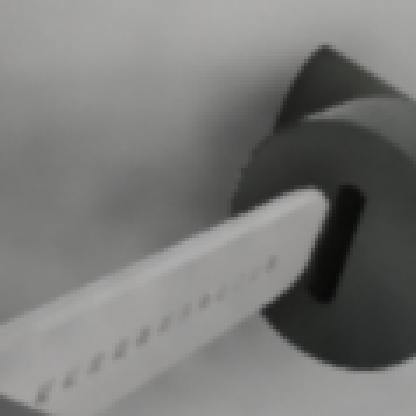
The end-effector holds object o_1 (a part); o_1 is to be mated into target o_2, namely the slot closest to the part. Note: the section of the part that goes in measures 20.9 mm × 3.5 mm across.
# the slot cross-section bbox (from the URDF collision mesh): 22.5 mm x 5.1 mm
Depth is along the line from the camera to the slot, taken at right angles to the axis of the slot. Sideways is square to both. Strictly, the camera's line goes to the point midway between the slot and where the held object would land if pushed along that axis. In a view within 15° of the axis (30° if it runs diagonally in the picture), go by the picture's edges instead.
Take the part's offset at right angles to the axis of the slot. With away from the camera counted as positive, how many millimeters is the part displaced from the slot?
1 mm
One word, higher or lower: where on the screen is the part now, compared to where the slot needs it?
higher
